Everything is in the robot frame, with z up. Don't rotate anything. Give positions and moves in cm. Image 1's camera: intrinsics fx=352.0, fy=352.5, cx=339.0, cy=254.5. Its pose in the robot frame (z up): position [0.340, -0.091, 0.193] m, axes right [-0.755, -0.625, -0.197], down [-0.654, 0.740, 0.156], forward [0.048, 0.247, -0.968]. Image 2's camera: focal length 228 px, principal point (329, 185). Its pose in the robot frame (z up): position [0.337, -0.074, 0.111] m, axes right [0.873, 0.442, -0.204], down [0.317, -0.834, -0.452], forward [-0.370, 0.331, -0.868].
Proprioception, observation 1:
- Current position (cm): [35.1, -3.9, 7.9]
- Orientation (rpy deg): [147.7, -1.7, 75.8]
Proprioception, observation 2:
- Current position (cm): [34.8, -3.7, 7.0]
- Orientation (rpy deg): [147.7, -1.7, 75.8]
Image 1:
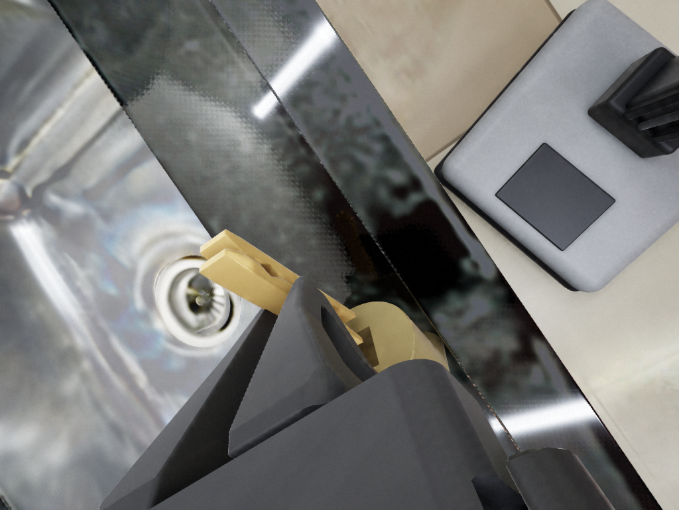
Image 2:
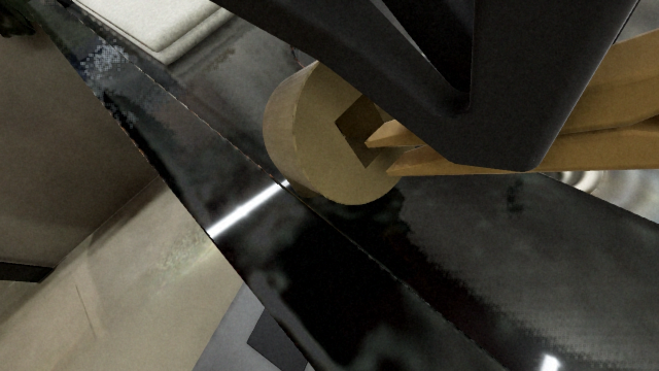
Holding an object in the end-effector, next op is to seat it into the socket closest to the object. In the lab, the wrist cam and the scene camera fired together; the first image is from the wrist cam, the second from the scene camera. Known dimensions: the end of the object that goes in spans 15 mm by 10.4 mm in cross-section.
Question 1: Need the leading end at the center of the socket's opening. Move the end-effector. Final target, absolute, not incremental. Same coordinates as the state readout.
[33.9, -3.4, 7.3]
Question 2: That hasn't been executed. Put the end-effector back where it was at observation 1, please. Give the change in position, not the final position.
[0.3, -0.2, 0.9]
